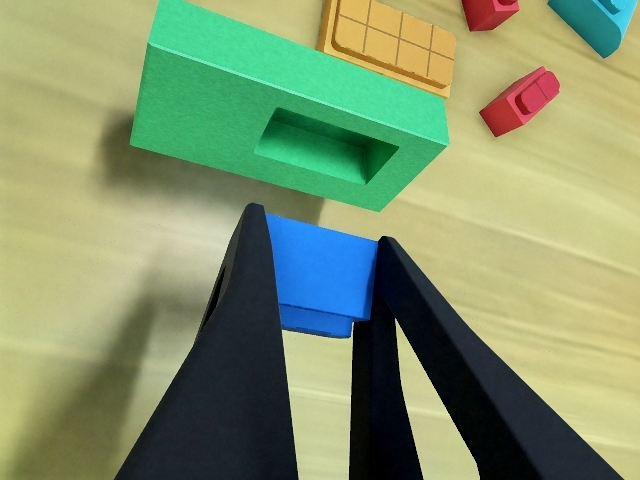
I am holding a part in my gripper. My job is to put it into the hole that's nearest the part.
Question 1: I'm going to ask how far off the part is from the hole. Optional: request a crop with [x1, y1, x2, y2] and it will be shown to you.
[150, 0, 510, 360]
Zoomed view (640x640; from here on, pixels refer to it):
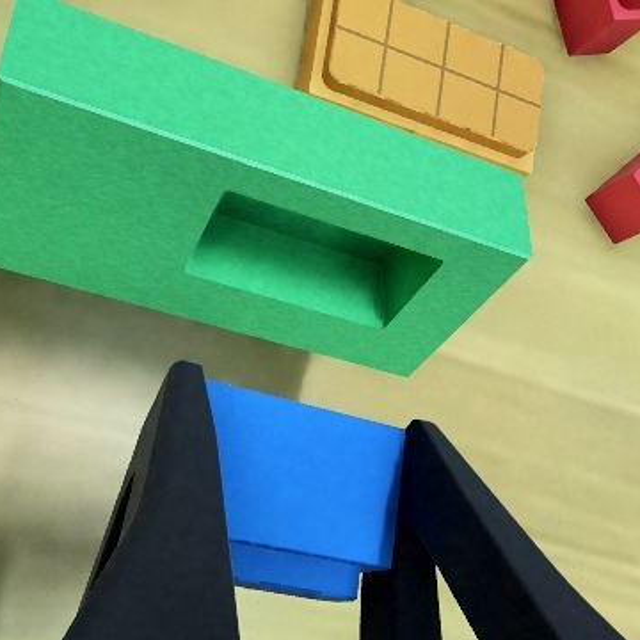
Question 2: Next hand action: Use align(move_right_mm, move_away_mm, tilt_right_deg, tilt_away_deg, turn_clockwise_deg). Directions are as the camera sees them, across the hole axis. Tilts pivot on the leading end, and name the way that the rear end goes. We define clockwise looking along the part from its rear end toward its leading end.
align(3.5, 3.4, 6, -15, -1)
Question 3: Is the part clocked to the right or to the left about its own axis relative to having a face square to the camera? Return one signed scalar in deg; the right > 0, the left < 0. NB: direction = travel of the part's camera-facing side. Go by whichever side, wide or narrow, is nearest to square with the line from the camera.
20
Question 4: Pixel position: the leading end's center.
(283, 415)
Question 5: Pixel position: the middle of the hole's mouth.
(312, 266)
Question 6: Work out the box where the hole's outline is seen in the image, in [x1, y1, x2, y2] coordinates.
[182, 189, 445, 330]
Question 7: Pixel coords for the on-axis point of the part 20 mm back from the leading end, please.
(263, 558)
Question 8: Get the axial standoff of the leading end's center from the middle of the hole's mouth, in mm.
29.2 mm
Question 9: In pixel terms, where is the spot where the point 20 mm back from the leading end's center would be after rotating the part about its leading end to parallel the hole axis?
(278, 550)
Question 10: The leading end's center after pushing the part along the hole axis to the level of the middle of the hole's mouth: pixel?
(290, 252)
